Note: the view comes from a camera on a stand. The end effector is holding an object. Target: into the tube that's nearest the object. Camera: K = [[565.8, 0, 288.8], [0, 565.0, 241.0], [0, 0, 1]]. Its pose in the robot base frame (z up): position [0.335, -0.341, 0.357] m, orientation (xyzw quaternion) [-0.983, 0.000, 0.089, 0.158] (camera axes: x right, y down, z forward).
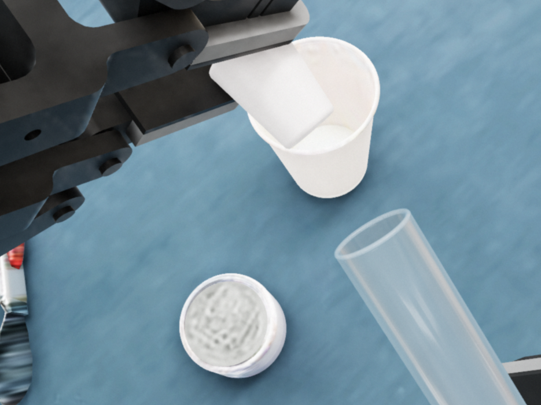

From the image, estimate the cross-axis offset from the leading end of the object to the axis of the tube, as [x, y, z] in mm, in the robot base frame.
[0.1, -3.4, 4.6]
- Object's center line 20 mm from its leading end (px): (257, 65)
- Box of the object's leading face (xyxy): [287, 109, 335, 150]

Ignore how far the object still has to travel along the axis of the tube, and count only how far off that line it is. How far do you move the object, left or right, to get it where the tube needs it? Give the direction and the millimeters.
0.9 mm left

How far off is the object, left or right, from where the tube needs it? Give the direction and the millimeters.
0.9 mm right

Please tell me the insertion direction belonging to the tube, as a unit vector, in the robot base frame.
[0.48, -0.71, -0.53]

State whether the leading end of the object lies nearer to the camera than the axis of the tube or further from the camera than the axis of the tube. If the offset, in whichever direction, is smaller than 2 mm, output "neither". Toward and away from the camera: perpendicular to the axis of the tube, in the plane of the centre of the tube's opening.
Further
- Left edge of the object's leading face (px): (287, 150)

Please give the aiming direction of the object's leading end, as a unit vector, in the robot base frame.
[0.60, -0.68, -0.42]
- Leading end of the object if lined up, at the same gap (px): (308, 133)
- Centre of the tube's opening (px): (370, 231)
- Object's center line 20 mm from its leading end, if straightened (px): (266, 57)

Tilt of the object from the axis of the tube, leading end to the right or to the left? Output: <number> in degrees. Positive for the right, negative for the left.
8
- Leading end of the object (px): (311, 130)
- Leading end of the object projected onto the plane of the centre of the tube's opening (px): (370, 225)

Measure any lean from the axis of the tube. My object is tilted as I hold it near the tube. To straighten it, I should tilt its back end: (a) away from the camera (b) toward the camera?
b
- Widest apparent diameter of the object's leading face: 64 px
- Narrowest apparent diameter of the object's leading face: 3 px
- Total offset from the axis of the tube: 5.7 mm
